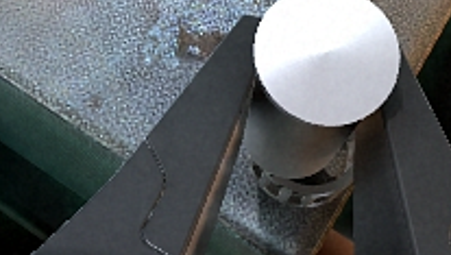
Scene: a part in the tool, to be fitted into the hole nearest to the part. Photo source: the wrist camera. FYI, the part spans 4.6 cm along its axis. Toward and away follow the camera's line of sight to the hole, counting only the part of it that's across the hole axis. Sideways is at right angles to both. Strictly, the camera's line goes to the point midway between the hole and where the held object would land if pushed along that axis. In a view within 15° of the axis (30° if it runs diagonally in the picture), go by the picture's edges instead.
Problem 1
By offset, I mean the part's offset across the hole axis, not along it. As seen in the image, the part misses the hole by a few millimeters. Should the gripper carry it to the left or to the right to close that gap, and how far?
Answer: To the right, 4.2 mm

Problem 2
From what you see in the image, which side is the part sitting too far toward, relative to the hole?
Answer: The left

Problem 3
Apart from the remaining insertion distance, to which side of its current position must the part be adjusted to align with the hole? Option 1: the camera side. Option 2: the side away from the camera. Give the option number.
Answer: 2

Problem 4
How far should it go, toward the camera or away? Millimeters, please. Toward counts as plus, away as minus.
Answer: -2.8 mm

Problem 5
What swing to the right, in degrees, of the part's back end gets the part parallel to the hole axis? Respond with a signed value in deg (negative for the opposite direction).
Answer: 1

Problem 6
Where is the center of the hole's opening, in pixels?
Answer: (311, 135)

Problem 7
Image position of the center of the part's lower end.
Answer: (291, 128)

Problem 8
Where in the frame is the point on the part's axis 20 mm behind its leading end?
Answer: (304, 100)

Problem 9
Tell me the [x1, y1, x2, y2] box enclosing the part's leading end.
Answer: [241, 80, 340, 179]

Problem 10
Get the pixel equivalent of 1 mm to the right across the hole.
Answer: 4.9

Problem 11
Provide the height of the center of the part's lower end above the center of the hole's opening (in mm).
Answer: 6.4

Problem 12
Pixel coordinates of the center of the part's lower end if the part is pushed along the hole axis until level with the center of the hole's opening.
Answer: (287, 136)

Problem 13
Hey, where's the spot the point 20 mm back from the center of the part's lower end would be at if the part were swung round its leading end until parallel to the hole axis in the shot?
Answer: (306, 99)
